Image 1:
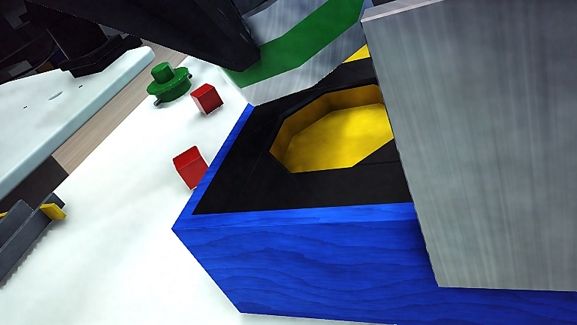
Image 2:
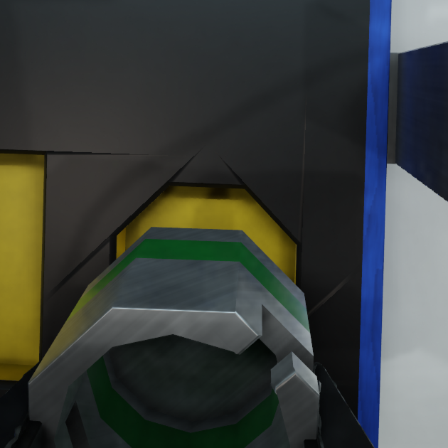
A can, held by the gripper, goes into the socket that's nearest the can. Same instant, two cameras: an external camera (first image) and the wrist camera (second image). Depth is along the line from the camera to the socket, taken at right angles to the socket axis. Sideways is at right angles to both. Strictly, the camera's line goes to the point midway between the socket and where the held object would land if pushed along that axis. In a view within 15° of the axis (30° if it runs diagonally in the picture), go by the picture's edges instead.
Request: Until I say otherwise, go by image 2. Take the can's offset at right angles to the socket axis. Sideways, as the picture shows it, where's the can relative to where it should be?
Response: Too far right
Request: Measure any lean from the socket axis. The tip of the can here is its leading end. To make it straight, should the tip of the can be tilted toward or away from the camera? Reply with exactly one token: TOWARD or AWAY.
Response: AWAY
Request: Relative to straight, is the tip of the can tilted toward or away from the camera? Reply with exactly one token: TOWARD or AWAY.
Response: TOWARD
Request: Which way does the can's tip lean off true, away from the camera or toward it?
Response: Toward
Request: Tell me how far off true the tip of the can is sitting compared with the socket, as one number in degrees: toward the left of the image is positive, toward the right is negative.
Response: 5°
